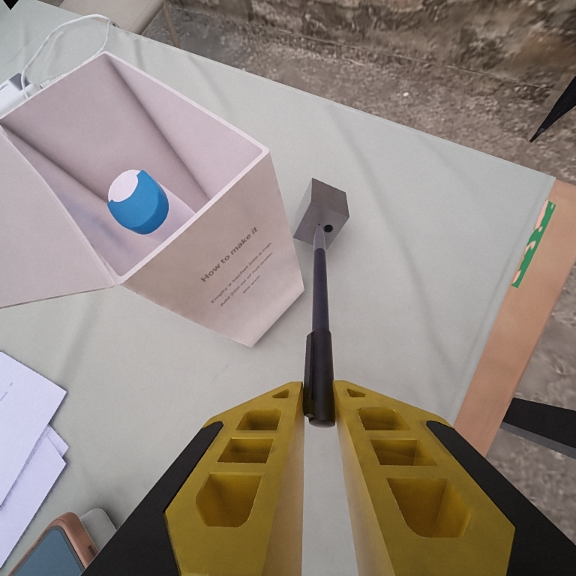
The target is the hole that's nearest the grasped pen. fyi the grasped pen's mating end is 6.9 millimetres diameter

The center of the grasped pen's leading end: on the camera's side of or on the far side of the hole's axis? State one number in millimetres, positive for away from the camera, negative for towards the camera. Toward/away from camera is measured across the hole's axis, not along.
-6

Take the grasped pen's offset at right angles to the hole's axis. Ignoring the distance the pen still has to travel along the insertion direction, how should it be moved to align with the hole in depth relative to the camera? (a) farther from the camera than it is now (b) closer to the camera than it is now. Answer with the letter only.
a

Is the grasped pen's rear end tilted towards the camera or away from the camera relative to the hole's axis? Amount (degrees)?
Towards, 5 degrees

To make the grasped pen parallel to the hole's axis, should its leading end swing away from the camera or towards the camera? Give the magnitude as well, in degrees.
Towards, 5 degrees

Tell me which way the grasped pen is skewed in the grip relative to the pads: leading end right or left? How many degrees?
Right, 4 degrees
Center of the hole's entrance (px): [328, 228]
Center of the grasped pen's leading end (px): [319, 223]
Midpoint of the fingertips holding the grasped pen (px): [318, 391]
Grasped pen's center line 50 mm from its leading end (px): [319, 260]
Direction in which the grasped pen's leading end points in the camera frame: [0.09, -0.70, 0.71]
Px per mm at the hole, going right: 1.2
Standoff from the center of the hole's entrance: 1 mm
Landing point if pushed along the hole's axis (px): [319, 222]
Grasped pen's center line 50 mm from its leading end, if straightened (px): [319, 265]
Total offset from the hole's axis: 10 mm
